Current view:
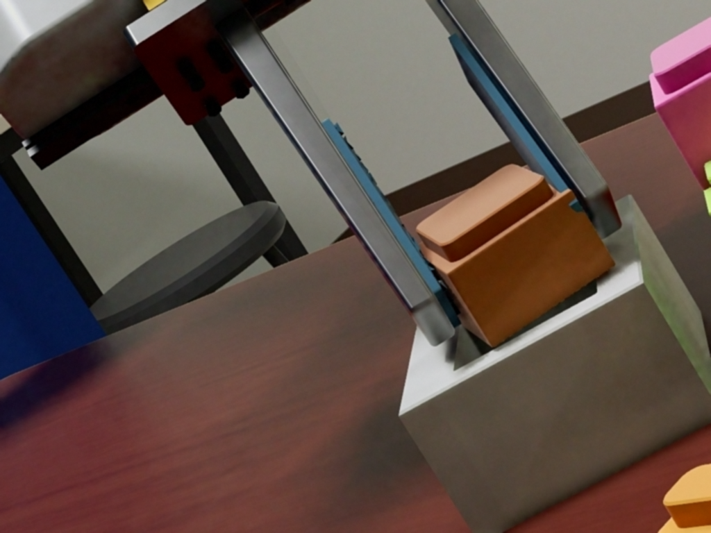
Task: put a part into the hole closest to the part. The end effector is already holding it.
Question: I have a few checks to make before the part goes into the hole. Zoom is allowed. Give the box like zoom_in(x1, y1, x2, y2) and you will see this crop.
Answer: zoom_in(360, 140, 690, 470)
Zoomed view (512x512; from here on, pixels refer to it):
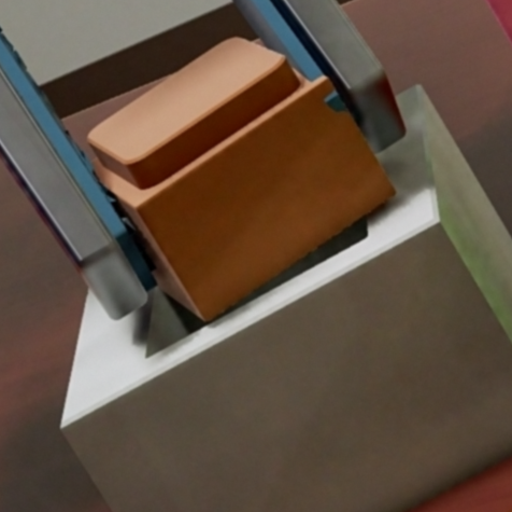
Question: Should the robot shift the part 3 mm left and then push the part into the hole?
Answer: No. Tilt the part's tail end 4° farther from the camera, pivoting on its leading end. Turn it 19° clockwise, as seen from its tail end. Then make that move, and guide it straight in.
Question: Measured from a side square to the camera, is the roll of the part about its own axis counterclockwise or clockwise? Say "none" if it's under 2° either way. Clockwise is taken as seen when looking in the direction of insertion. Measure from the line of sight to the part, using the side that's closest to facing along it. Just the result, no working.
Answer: counterclockwise
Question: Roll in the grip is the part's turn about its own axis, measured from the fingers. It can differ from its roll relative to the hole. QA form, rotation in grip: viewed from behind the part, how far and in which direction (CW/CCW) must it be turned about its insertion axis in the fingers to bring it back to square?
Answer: 5° CW
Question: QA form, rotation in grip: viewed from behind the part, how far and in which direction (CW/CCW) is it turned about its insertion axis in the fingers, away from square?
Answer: 5° CCW
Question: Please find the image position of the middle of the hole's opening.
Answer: (257, 260)
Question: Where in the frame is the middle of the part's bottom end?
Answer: (268, 237)
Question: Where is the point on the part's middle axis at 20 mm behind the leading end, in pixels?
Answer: (196, 119)
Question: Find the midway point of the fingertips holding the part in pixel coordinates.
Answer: (244, 196)
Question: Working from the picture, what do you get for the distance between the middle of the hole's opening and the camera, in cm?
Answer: 46.1 cm
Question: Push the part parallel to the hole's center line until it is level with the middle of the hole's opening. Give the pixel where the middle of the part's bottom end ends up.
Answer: (275, 249)
